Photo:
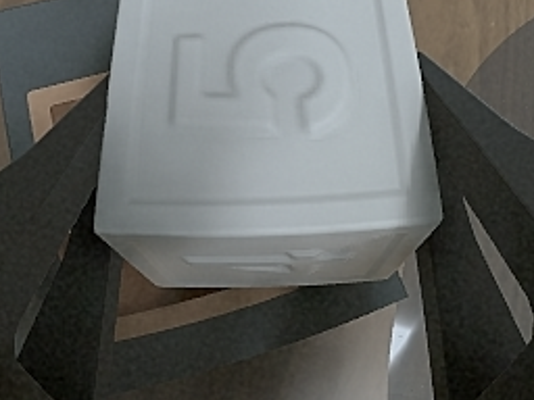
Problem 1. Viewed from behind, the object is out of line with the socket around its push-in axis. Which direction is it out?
Clockwise
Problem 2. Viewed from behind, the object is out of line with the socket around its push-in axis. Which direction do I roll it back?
Counterclockwise
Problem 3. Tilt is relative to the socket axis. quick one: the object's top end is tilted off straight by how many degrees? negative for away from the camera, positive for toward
-2°
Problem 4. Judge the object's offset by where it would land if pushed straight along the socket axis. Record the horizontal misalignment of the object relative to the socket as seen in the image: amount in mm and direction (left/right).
19.7 mm right
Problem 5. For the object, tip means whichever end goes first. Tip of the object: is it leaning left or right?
Right.
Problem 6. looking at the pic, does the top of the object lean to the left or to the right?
left
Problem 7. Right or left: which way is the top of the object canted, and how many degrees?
Left, 8 degrees
